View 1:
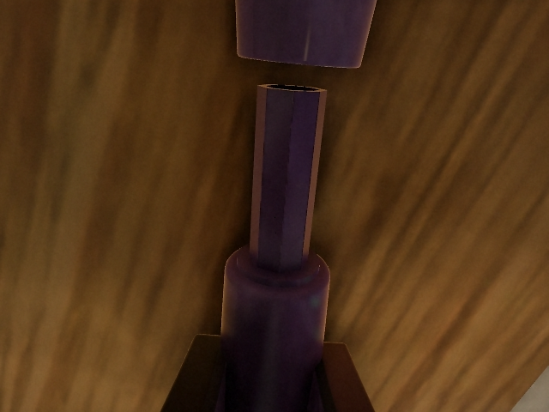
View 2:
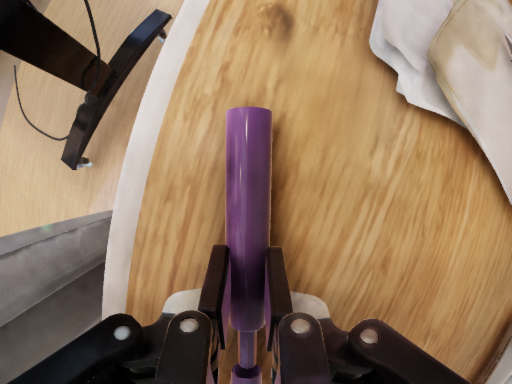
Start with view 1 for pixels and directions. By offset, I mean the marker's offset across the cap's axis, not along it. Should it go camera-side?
Yes.
